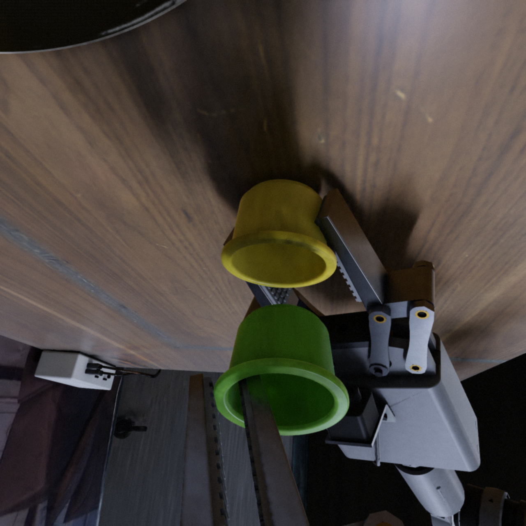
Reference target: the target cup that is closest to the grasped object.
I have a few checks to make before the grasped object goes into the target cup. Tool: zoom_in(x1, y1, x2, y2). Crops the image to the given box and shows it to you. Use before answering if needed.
zoom_in(160, 230, 410, 480)
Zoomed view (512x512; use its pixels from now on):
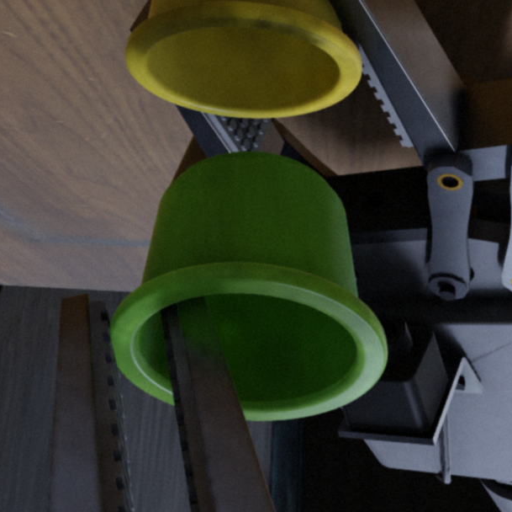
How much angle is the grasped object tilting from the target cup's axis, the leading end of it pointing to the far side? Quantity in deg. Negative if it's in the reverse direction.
+24
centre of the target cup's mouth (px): (241, 74)
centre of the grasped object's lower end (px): (251, 208)
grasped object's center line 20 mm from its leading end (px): (248, 289)
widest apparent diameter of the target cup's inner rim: 193 px
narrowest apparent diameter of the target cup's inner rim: 82 px
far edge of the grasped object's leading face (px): (248, 258)
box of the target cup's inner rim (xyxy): [146, 27, 339, 111]
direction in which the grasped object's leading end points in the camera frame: [0.07, -0.65, 0.75]
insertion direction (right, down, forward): [0.07, -0.90, 0.43]
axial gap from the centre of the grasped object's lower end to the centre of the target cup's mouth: 31.5 mm
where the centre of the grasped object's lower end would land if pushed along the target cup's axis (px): (258, 75)
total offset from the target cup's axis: 3.9 mm
